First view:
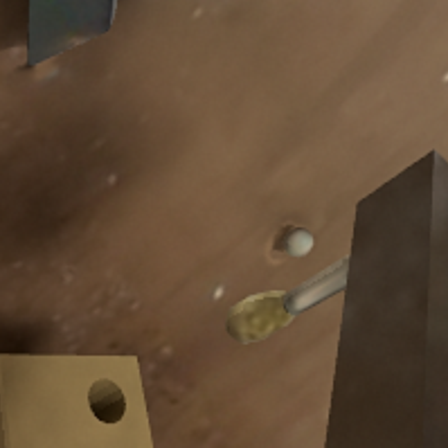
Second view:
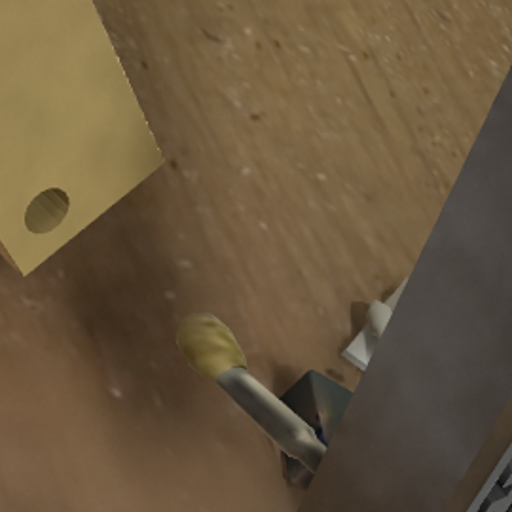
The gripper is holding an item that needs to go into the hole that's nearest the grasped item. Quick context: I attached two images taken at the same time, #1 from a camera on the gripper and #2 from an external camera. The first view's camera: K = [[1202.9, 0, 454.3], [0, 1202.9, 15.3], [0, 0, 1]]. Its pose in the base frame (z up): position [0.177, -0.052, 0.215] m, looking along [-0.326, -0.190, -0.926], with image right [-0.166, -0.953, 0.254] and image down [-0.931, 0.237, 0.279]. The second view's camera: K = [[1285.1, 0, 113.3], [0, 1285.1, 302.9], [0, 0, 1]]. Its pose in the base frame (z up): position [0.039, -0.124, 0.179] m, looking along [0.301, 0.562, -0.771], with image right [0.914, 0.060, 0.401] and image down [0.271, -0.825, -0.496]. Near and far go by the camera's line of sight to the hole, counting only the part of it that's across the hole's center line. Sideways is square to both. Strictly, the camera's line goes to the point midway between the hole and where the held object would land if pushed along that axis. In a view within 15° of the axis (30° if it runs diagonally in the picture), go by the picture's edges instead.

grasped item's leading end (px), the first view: (232, 330)
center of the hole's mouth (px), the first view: (107, 401)
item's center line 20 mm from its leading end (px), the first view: (340, 267)
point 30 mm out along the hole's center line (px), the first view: (250, 318)
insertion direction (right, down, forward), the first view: [-0.76, 0.50, 0.41]
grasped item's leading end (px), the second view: (185, 323)
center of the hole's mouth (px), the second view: (47, 211)
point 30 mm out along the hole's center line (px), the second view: (190, 346)
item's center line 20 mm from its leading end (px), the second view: (301, 432)
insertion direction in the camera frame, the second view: [-0.56, -0.55, 0.62]
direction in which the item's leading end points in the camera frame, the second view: [-0.56, -0.55, 0.62]
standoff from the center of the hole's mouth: 27.7 mm
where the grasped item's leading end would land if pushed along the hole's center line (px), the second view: (53, 200)
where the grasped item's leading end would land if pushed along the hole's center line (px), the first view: (100, 407)

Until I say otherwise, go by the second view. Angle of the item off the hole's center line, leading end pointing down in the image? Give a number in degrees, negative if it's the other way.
0
